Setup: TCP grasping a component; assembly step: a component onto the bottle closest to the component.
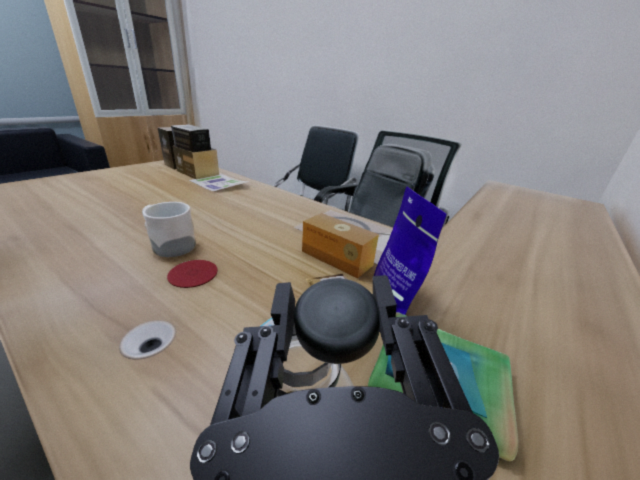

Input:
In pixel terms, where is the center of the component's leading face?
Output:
(337, 323)

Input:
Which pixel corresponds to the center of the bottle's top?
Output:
(300, 345)

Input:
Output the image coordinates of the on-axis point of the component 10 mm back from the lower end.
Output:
(336, 311)

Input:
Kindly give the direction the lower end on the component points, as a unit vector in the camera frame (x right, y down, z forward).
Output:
[0.07, 0.75, 0.65]

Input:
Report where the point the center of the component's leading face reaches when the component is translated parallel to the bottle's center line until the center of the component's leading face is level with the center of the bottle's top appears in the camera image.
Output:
(334, 347)

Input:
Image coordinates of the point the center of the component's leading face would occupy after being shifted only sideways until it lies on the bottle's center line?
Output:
(301, 321)

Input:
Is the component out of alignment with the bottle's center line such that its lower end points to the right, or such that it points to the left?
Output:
right

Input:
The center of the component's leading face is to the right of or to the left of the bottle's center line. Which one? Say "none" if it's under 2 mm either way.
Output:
right

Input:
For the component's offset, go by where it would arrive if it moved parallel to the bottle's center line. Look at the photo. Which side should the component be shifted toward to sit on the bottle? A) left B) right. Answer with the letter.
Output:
A

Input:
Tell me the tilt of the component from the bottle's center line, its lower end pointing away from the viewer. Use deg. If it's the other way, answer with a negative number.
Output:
+12.8

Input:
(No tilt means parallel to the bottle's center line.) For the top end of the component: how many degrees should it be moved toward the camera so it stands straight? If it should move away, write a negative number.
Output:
-12.8°

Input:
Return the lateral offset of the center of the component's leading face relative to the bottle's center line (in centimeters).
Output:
1.8 cm
